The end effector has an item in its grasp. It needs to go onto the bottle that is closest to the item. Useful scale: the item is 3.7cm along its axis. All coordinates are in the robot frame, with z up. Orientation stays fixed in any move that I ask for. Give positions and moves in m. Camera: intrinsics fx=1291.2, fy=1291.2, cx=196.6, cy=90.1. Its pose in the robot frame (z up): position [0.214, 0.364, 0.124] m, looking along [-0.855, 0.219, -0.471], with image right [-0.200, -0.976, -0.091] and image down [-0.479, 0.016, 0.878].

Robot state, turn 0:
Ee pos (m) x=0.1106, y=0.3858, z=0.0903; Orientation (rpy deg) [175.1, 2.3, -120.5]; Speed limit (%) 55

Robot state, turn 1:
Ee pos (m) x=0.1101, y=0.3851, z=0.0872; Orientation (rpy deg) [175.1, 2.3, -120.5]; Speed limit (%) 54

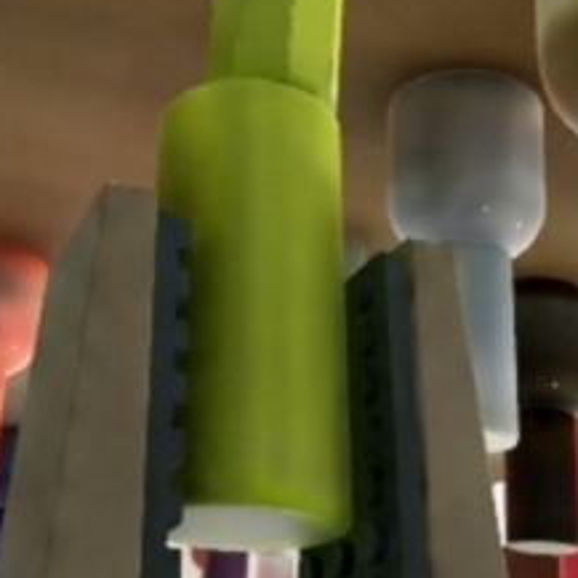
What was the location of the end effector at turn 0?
x=0.1106, y=0.3858, z=0.0903
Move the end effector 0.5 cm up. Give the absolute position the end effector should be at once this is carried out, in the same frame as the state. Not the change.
x=0.1101, y=0.3851, z=0.0922
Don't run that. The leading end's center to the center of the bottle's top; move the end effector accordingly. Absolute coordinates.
x=0.1082, y=0.3836, z=0.0841
